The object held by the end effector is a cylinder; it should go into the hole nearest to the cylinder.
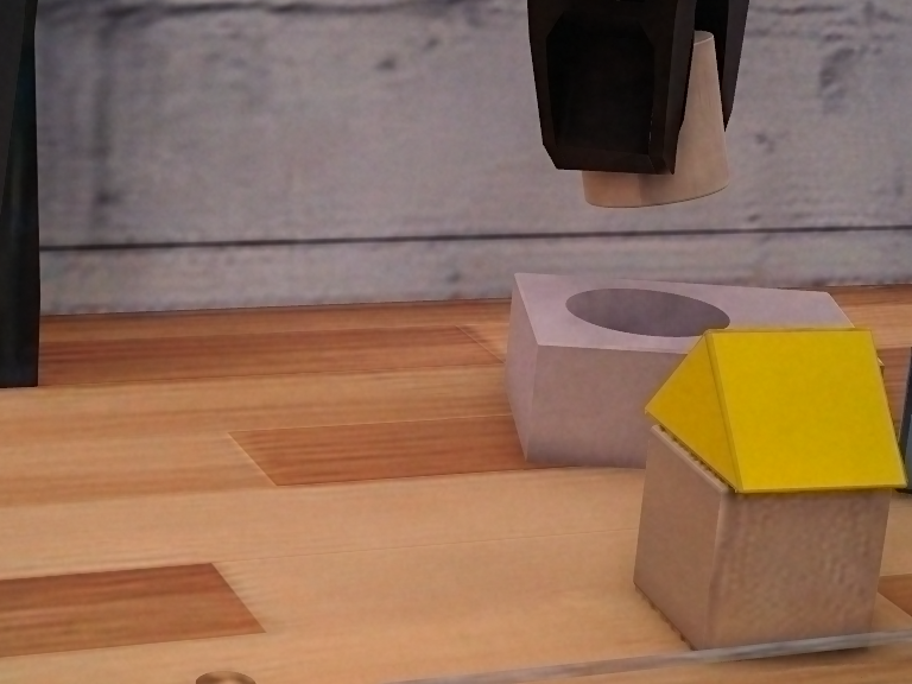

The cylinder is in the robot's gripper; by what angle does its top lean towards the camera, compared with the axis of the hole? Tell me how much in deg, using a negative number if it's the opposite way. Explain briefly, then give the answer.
If it were straight, the cylinder would be seen about 77° from end-on
It's seen about 79° from end-on
Its top leans 79 - 77 = 2° away from the camera, so its lower end points towards the camera
Answer: -2
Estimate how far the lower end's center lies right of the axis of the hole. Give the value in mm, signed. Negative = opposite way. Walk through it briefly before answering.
Lower end at (657, 192), hole at (647, 312)
Gap along the axis ≈ 24.1 mm
Pushed straight in, it lands at (644, 310)
Its miss has a component of 3.7 px left
Scale that way ≈ 5.08 px/mm
Offset = 3.7 / 5.08 = 0.7 mm
Answer: -0.7
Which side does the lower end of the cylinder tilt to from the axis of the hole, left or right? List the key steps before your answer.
Lower end at (657, 192)
10 mm back along its center line: (651, 141)
If it were straight, that would be at (663, 142)
The difference has a component of 11.7 px left
At about 5.18 px/mm, that's 11.7 / 5.18 = 2.3 mm
Its top leans asin(2.3 / 10) = 13° that way, so its lower end points right
Answer: right
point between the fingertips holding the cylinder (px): (646, 151)
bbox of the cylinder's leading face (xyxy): [585, 176, 729, 208]
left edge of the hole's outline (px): (565, 302)
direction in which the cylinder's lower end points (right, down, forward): [0.14, 0.96, 0.24]
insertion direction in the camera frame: [-0.09, 0.95, 0.29]
